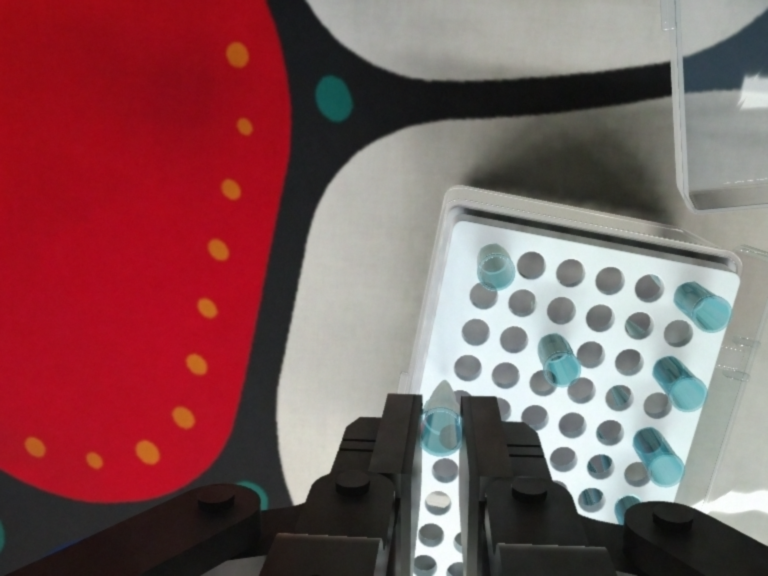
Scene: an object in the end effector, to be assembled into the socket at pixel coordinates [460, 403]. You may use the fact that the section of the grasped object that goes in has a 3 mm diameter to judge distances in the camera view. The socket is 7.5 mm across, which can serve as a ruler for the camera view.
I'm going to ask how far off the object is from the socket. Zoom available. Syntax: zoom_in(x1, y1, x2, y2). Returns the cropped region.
zoom_in(390, 310, 530, 450)
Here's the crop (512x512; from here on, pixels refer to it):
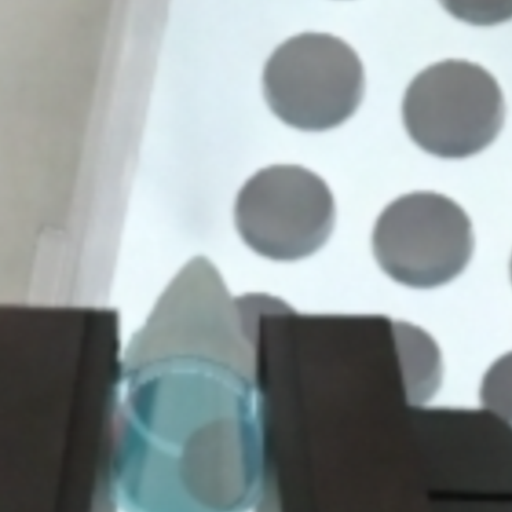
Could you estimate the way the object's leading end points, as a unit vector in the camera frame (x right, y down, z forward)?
[0.09, -0.01, 1.00]
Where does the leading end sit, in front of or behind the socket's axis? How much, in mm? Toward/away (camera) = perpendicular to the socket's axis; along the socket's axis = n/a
7.1 mm in front
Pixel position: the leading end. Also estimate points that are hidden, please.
(200, 264)
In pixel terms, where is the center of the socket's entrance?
(257, 340)
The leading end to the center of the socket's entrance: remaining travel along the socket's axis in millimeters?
2.5 mm
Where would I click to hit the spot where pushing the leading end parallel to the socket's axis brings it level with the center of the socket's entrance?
(200, 253)
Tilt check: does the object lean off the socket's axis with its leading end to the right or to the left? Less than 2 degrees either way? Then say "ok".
ok
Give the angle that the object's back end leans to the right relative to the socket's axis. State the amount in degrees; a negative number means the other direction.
-0.3
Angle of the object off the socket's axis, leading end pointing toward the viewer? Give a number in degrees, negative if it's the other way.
-12.9
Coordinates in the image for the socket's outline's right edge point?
(307, 339)
